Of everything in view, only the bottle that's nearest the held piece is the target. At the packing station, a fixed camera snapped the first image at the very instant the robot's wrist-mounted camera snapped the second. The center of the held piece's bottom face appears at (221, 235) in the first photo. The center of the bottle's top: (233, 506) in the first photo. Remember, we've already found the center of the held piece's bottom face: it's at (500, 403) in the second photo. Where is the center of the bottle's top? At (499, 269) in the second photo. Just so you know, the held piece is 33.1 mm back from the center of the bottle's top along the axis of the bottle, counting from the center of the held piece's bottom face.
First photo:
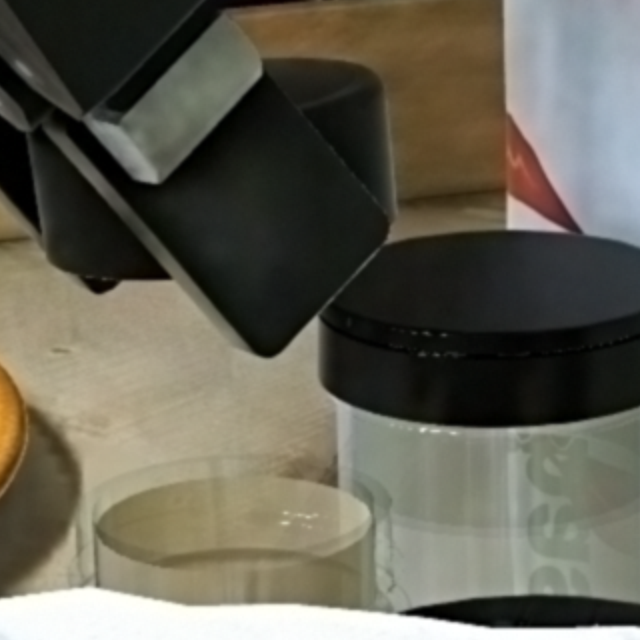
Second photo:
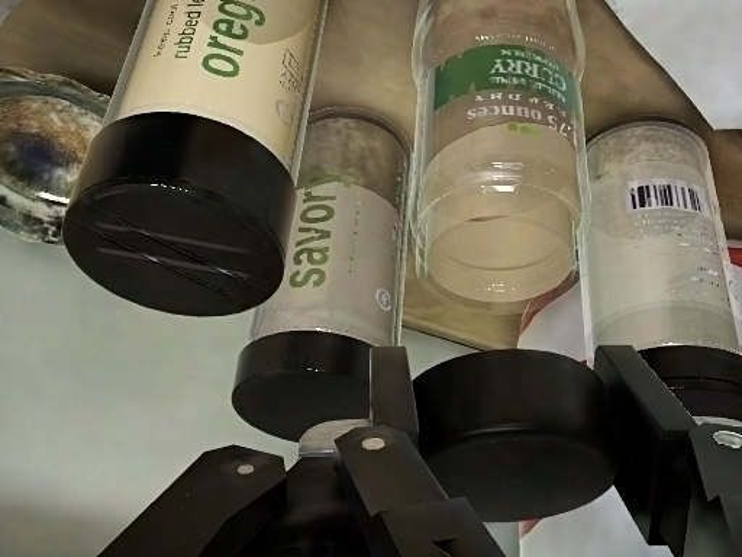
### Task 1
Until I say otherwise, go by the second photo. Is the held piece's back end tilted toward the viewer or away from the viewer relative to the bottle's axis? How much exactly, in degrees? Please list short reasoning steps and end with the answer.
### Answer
If it were straight, the held piece would be seen about 63° from end-on
It's seen about 61° from end-on
Its back end leans 63 - 61 = 2° toward the viewer, so its leading end points away from the viewer
So: toward, 2°

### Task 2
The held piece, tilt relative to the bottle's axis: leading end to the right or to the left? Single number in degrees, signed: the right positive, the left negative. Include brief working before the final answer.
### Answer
Leading end at (500, 403)
10 mm back along its center line: (505, 449)
If it were straight, that would be at (501, 450)
The difference has a component of 4.7 px to the right
At about 5.29 px/mm, that's 4.7 / 5.29 = 0.9 mm
Its back end leans asin(0.9 / 10) = 5° that way, so its leading end points to the left
So: -5

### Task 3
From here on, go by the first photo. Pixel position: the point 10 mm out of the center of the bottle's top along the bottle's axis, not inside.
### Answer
(230, 425)

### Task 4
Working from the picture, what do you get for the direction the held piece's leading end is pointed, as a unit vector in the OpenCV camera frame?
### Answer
[0.12, 0.97, 0.23]

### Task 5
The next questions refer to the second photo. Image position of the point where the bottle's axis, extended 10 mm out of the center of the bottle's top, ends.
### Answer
(499, 307)

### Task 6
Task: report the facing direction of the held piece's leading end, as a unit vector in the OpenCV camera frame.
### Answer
[0.00, -0.79, 0.62]

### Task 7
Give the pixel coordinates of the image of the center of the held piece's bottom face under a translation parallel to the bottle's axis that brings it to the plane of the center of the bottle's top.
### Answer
(499, 268)

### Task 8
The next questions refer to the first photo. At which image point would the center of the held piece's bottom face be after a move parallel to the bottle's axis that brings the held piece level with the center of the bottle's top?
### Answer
(232, 506)
